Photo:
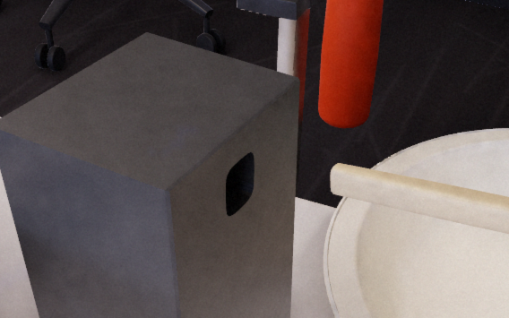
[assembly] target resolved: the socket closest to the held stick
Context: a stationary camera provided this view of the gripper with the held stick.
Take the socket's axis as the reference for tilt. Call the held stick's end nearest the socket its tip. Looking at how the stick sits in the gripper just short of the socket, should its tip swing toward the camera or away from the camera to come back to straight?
Its tip should swing 2° toward the camera.
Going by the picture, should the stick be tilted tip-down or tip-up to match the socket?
tip-up
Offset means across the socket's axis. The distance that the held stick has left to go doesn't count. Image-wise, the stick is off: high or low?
High
